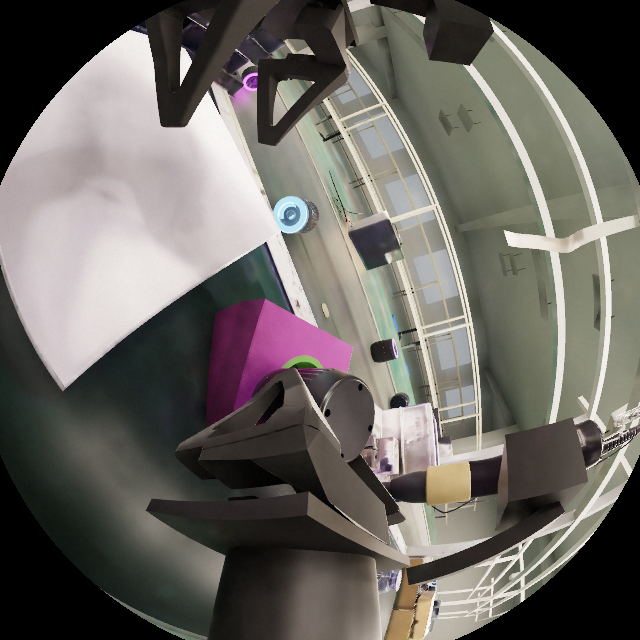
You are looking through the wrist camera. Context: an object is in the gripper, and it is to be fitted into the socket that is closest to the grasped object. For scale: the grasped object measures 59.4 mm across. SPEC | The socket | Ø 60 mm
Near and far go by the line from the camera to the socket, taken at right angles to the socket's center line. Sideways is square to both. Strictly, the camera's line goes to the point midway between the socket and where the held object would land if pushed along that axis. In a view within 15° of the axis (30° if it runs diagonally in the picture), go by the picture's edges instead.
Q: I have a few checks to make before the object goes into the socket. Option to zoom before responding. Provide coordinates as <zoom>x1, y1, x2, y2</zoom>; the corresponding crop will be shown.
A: <zoom>160, 300, 440, 580</zoom>
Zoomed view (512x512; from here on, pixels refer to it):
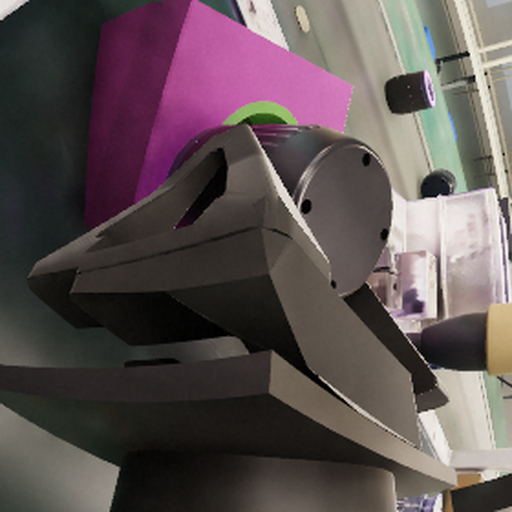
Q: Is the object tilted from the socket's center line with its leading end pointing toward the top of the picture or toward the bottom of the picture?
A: down
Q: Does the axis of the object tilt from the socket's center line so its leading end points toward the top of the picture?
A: no
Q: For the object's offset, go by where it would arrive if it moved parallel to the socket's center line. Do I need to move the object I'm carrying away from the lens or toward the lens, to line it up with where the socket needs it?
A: I need to move it away from the lens.
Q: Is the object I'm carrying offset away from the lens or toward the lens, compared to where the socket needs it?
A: It's offset toward the lens.
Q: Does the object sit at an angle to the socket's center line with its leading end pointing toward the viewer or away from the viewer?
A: away
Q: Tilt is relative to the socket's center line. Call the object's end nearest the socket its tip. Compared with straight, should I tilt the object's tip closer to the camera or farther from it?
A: Closer to the camera.
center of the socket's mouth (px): (258, 176)
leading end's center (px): (224, 194)
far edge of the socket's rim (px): (295, 189)
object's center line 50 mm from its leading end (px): (315, 215)
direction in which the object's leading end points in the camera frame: [-0.70, 0.13, 0.71]
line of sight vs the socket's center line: 48°
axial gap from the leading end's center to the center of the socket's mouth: 0.009 m
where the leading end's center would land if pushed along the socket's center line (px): (209, 188)
